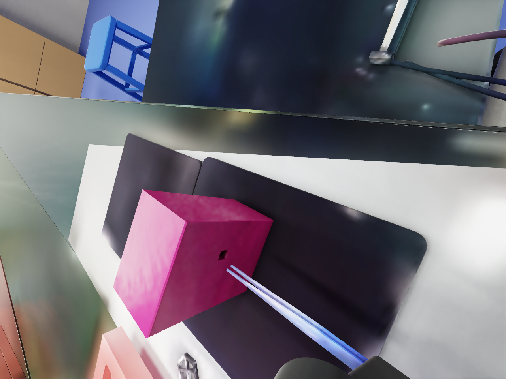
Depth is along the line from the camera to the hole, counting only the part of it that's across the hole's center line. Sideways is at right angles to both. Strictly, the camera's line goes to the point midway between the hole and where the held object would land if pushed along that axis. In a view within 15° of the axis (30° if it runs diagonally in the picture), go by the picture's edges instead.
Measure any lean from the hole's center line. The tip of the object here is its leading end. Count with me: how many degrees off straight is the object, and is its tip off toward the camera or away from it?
10 degrees, toward the camera.

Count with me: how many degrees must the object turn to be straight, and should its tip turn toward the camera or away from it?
10 degrees, away from the camera.

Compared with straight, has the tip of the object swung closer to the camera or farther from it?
closer

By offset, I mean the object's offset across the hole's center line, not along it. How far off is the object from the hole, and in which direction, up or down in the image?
3 mm down

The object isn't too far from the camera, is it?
No, it isn't.
